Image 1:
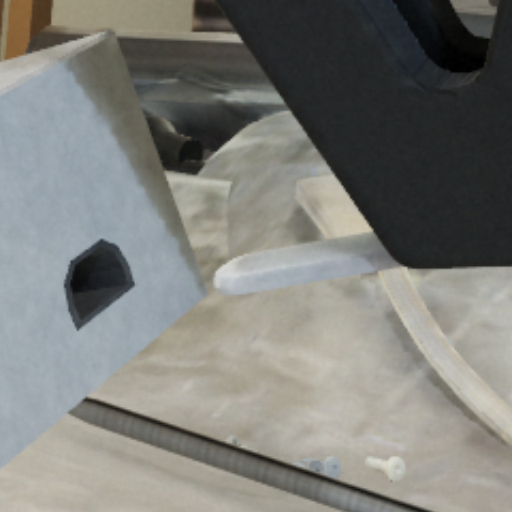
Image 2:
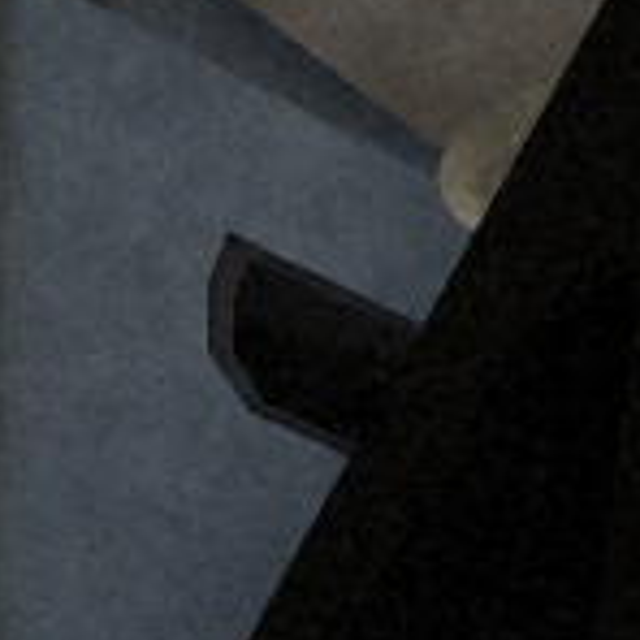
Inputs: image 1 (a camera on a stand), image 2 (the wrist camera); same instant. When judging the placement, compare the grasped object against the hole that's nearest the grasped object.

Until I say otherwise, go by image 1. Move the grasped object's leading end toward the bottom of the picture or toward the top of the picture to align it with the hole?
up
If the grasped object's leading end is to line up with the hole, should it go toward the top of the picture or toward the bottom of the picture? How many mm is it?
up, 1.6 mm
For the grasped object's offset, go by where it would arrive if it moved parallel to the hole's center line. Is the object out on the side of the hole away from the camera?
Yes
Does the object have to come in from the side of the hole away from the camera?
Yes
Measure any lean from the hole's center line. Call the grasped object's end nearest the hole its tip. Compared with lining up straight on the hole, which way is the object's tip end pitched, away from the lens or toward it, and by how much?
Toward the lens, 6°
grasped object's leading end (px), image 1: (214, 276)
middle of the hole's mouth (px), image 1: (96, 278)
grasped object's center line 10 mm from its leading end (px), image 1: (325, 257)
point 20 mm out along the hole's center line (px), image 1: (297, 243)
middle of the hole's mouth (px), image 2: (337, 367)
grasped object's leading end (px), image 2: (486, 228)
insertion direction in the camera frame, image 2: [-0.61, 0.24, 0.75]
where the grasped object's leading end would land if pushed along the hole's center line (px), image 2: (313, 293)
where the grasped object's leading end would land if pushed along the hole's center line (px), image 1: (113, 293)
